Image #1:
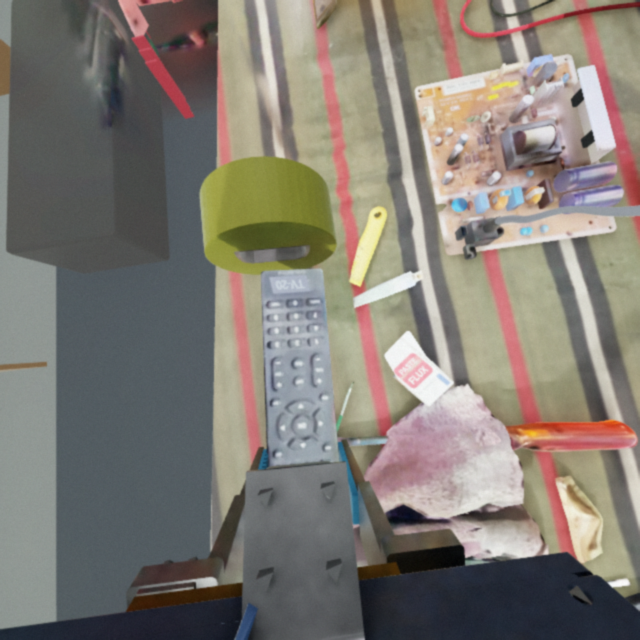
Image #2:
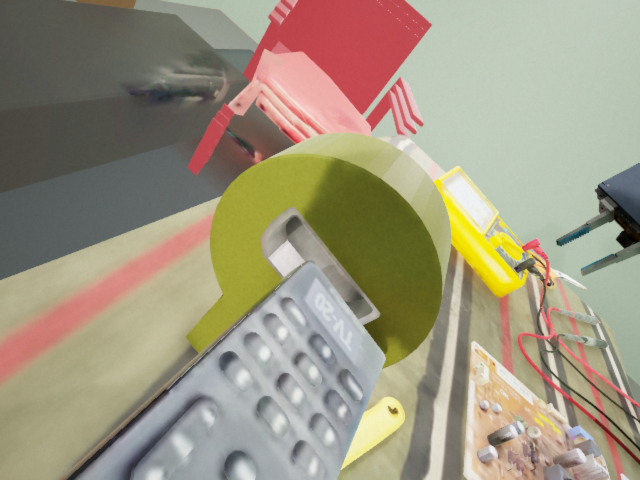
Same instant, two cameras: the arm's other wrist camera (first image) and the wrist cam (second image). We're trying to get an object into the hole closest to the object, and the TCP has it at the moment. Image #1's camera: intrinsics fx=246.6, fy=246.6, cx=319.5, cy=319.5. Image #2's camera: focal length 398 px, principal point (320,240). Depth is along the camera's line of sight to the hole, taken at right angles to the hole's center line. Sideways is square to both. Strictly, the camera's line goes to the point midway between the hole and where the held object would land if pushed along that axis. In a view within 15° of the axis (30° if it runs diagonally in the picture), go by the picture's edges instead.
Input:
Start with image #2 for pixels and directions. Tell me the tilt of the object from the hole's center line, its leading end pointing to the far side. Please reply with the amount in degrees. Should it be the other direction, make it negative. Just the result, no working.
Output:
1
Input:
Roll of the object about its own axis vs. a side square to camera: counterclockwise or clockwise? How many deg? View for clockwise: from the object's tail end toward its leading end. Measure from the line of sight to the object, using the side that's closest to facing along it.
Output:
Clockwise, 21 degrees
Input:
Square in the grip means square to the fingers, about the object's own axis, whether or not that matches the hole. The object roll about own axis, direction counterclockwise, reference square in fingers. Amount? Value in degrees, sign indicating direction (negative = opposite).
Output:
-1
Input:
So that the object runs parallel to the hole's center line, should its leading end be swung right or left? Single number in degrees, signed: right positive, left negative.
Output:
-3
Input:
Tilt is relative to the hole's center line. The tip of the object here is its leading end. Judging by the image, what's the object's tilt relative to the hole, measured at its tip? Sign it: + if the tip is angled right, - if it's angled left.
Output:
3°
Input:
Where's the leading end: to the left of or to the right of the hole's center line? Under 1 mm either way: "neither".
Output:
Right
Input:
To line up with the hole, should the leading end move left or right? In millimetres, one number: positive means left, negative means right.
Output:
13.4
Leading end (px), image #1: (292,273)
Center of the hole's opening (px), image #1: (274,255)
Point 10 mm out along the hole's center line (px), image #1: (275,267)
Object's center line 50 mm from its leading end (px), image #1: (296,342)
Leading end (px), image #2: (330,318)
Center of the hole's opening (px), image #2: (314,276)
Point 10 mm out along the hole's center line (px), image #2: (304,289)
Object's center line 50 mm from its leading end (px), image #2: (253,428)
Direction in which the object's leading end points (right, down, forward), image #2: [0.39, -0.36, 0.85]
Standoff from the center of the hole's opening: 17.6 mm
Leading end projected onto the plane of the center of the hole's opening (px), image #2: (345,292)
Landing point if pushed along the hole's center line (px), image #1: (289,250)
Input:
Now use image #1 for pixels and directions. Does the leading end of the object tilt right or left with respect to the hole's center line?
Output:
Right
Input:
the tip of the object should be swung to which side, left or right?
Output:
left
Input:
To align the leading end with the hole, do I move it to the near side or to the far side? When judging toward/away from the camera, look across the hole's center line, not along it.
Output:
Far side
